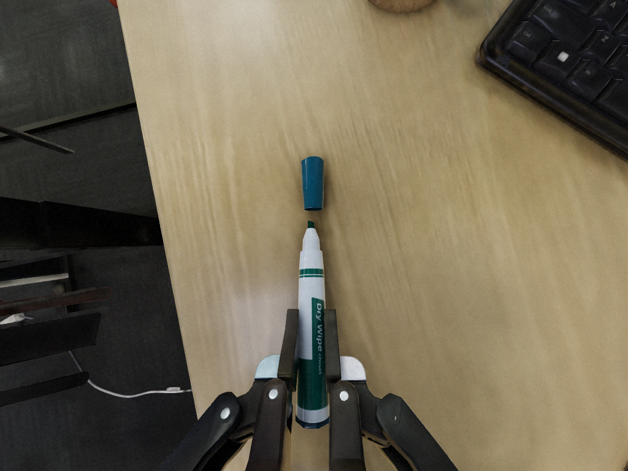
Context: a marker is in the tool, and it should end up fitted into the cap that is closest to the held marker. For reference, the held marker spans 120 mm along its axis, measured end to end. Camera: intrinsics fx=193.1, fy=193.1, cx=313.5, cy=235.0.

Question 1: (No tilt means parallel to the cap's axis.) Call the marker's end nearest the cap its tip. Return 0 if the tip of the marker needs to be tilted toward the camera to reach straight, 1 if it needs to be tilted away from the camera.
0
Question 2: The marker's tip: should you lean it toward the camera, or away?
toward
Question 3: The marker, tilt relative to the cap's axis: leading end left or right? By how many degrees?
right, 0.7°
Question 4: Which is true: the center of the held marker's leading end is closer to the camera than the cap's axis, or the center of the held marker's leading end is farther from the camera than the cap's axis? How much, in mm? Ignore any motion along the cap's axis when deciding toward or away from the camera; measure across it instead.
Hard to tell from this view: probably between 0.0 mm and 17.0 mm farther. I'd look again from closer, or from another side.
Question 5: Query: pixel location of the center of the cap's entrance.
[313, 209]
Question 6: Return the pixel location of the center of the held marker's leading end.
[310, 220]
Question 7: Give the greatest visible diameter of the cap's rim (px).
18 px
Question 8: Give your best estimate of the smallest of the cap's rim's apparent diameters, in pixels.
3 px
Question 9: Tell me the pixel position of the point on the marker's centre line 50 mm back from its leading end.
[310, 289]
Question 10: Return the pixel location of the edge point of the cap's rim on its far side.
[313, 210]
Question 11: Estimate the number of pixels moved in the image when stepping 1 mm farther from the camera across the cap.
0.3
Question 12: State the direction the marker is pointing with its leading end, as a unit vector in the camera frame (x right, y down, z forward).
[-0.01, -0.95, 0.30]
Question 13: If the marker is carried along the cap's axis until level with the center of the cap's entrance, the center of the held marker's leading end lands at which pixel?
[310, 210]
